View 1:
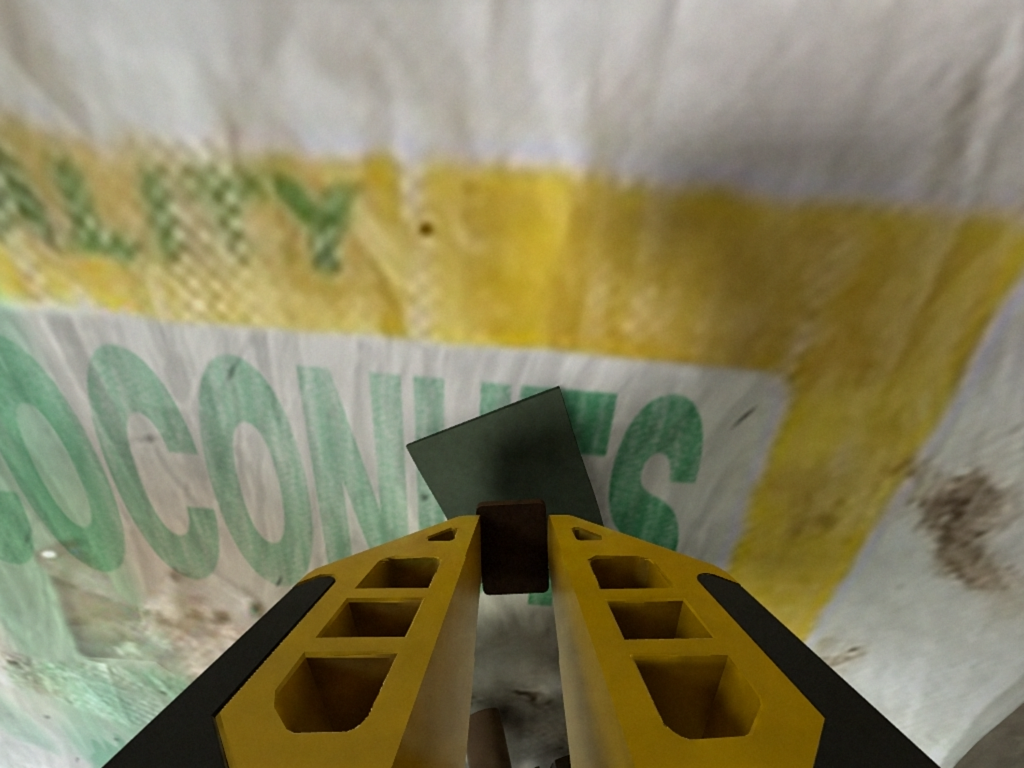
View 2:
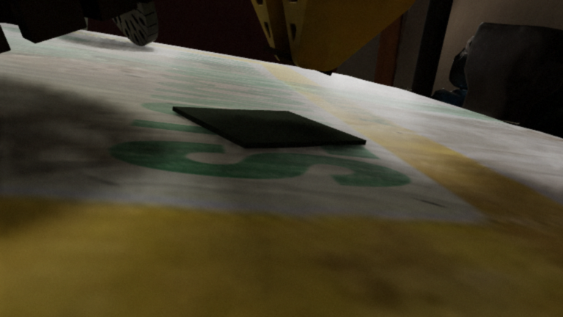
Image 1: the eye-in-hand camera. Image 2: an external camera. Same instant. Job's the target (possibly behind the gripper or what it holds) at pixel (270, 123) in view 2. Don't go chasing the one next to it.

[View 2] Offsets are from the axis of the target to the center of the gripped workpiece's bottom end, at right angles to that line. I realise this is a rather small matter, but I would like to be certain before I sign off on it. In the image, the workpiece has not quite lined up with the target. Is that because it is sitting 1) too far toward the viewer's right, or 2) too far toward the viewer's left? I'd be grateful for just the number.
1

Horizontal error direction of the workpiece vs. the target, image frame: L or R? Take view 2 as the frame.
R

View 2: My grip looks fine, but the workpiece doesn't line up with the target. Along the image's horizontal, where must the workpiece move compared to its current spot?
To the left of it.

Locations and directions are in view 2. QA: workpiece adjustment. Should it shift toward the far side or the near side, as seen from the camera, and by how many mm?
Near side, 1.9 mm

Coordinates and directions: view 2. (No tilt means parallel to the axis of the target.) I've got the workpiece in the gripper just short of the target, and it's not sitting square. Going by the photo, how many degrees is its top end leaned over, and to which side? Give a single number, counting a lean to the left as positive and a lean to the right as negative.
-10°

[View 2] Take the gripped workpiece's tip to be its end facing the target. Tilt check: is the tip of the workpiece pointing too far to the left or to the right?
left

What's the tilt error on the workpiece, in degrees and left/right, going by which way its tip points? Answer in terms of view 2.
10° left

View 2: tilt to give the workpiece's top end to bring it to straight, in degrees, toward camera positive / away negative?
+2°

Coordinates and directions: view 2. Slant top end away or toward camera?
toward

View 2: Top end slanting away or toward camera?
away
